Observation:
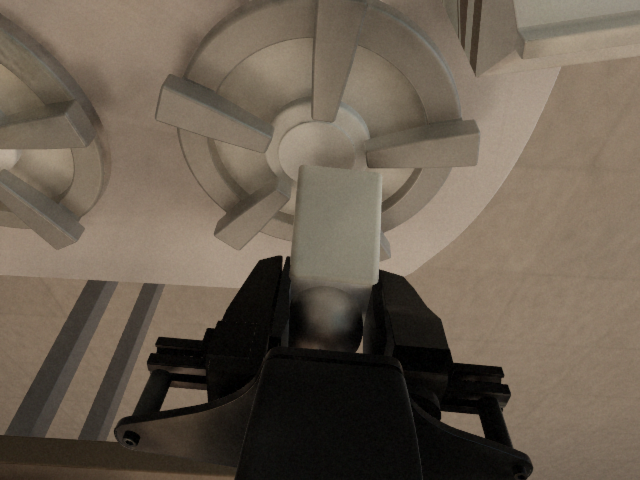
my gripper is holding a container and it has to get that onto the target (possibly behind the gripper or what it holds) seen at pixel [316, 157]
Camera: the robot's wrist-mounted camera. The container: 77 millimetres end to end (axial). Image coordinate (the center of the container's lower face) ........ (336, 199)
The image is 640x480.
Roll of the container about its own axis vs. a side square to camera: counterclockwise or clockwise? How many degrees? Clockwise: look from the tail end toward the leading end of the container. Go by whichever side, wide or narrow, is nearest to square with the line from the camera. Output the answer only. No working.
3.7 degrees clockwise
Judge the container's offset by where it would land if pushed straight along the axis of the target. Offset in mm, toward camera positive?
-7.0 mm
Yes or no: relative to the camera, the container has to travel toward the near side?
Yes
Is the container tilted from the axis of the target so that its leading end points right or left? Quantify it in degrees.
1.2 degrees right
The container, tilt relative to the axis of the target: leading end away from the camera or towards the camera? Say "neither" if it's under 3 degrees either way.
neither
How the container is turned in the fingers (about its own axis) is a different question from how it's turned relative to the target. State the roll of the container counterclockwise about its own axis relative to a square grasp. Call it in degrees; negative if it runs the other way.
-1.7
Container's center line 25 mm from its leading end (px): (333, 241)
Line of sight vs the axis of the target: 35.1 degrees
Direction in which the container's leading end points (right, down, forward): [0.07, -0.72, 0.69]
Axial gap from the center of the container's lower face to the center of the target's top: 21.1 mm
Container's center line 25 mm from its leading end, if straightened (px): (335, 240)
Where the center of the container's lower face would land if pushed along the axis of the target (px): (337, 170)
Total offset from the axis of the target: 12.2 mm
